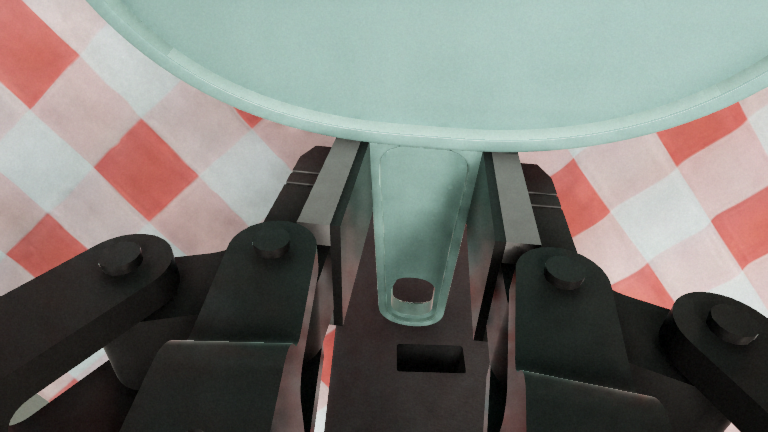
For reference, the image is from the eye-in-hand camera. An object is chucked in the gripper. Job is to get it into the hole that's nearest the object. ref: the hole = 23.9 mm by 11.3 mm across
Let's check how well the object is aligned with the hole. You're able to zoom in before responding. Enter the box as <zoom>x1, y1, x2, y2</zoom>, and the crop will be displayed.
<zoom>260, 82, 610, 432</zoom>
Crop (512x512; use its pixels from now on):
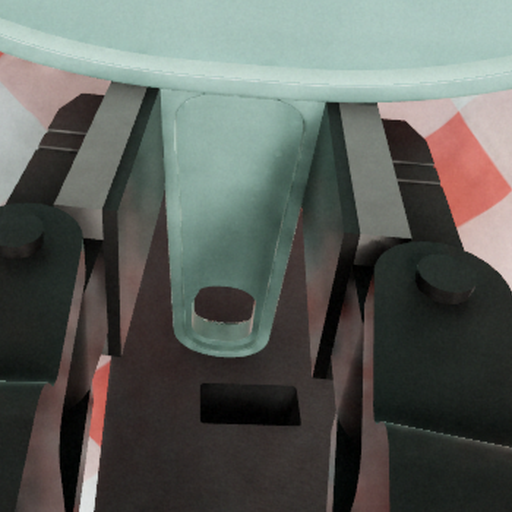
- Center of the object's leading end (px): (220, 342)
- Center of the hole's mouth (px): (249, 403)
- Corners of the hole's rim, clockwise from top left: (199, 382), (296, 385), (301, 426), (200, 423)
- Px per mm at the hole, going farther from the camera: 3.5
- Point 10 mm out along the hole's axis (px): (253, 378)
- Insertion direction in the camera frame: [-0.03, 0.77, 0.64]
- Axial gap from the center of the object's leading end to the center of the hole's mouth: 22.4 mm
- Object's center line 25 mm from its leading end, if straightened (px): (228, 261)
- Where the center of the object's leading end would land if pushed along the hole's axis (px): (214, 401)
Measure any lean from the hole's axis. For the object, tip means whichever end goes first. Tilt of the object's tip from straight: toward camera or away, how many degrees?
Away, 11°
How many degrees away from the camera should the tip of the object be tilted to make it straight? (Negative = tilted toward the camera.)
-11°
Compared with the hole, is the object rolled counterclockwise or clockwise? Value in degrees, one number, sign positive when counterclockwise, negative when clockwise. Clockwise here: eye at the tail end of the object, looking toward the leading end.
-6
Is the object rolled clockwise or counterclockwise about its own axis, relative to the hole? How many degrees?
6° clockwise
